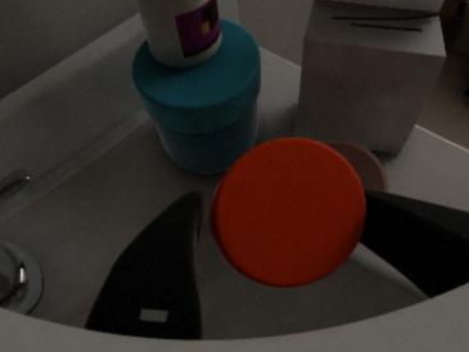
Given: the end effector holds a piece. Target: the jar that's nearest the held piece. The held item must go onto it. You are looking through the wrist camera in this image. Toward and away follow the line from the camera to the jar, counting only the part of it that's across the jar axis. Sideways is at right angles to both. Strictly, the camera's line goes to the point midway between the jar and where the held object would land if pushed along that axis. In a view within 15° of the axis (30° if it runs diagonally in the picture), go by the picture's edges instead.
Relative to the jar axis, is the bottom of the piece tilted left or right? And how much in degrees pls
Left, 16 degrees

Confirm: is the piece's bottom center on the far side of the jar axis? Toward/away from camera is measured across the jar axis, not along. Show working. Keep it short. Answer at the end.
Bottom at (281, 214), jar at (335, 186)
Gap along the axis ≈ 16.3 mm
Pushed straight on, it lands at (279, 226)
Its miss has a component of 53.1 px to the near side
Scale that way ≈ 2.1 px/mm
Offset = 53.1 / 2.1 = 25.3 mm
Answer: No

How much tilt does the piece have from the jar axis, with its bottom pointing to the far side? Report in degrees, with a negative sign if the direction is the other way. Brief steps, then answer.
Bottom at (281, 214)
10 mm back along its center line: (288, 212)
If it were straight, that would be at (283, 205)
The difference has a component of 5.1 px to the near side
At about 2.56 px/mm, that's 5.1 / 2.56 = 2.0 mm
Its upper end leans asin(2.0 / 10) = 12° that way, so its bottom points to the far side
Answer: 12

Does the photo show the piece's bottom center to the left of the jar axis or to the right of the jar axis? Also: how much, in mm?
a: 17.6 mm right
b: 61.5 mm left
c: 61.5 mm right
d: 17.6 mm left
d
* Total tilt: 20 degrees
